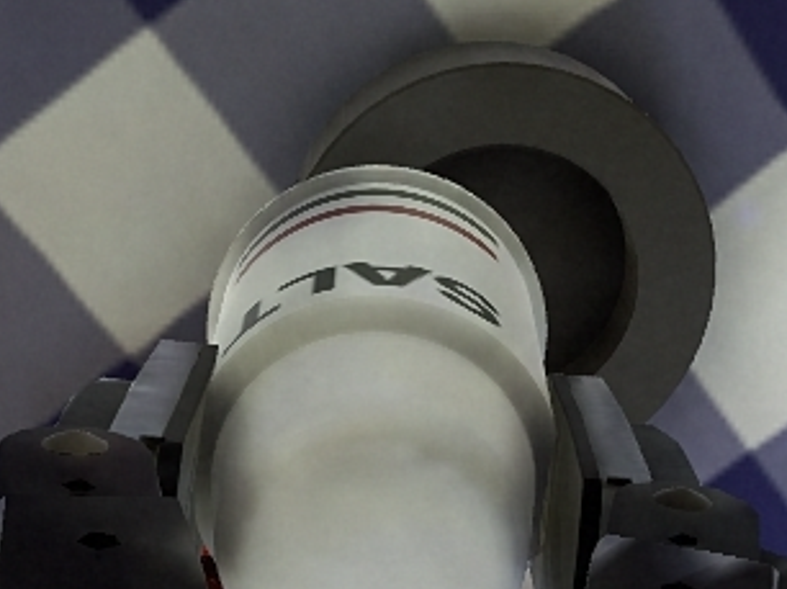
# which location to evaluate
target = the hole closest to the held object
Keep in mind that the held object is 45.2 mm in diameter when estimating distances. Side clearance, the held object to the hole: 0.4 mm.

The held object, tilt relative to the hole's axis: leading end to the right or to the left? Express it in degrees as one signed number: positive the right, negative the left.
1
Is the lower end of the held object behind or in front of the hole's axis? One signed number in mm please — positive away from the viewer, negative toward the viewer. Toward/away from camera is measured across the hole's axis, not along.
-11
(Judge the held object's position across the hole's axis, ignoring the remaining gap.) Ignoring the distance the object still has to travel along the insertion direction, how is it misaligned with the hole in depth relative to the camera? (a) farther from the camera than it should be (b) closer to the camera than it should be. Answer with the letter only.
b
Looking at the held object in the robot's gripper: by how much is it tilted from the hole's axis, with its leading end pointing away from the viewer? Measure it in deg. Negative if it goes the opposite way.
0
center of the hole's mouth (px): (499, 282)
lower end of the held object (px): (377, 329)
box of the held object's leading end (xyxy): [210, 164, 544, 483]
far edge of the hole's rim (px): (524, 411)
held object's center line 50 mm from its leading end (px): (373, 471)
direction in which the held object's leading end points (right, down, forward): [0.00, -0.32, 0.95]
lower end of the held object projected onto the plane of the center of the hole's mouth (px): (372, 244)
